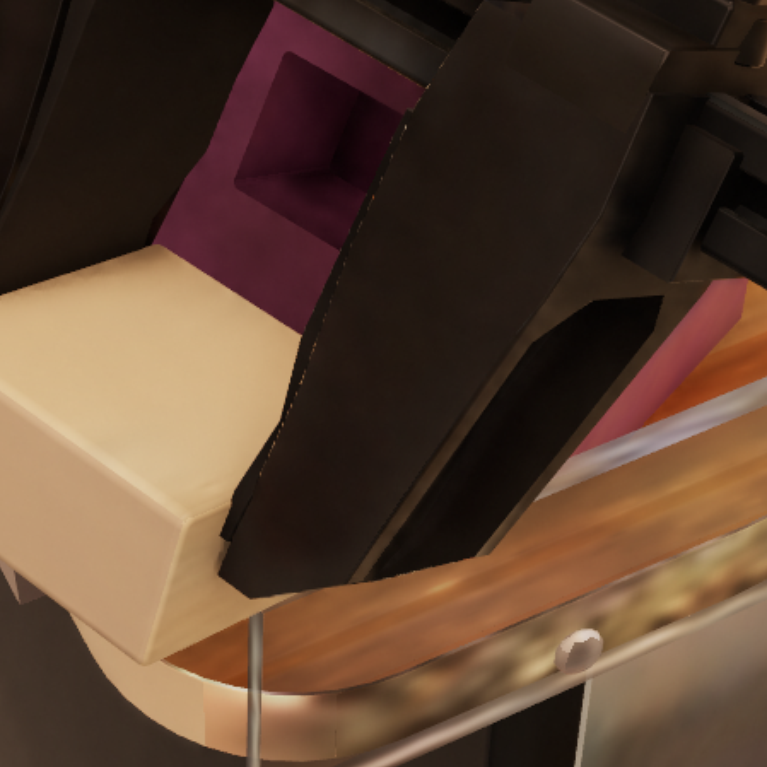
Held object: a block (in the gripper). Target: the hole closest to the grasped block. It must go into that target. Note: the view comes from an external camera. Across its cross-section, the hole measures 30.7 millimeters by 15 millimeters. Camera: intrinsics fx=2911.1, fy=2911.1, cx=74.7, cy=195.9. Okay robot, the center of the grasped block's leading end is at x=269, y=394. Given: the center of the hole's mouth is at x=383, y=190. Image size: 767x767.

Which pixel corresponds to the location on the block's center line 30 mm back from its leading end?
x=26, y=488
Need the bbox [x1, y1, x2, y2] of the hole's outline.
[231, 48, 545, 337]
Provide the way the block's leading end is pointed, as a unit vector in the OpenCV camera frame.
[0.67, -0.19, 0.72]
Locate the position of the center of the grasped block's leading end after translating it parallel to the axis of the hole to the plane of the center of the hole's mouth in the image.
x=463, y=341
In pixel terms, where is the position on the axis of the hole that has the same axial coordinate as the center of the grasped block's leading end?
x=183, y=225
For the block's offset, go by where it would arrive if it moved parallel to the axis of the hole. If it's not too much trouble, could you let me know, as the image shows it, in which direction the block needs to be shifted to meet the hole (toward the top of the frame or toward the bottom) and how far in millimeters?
Toward the top of the frame, 16 mm
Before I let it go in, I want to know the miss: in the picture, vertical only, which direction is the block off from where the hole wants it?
Down
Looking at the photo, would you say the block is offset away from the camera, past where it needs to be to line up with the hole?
No
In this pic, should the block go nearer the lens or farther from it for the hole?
Farther
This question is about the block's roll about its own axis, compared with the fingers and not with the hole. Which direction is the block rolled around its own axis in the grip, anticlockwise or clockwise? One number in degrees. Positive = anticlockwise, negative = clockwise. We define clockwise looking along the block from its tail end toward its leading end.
1
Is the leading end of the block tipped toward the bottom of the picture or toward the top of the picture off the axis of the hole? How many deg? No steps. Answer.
Up, 4°
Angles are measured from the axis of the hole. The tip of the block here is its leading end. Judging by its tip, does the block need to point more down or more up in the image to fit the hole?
down
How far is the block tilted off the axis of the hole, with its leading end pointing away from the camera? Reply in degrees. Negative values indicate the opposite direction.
-8
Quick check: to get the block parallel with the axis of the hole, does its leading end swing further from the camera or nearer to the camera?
Further
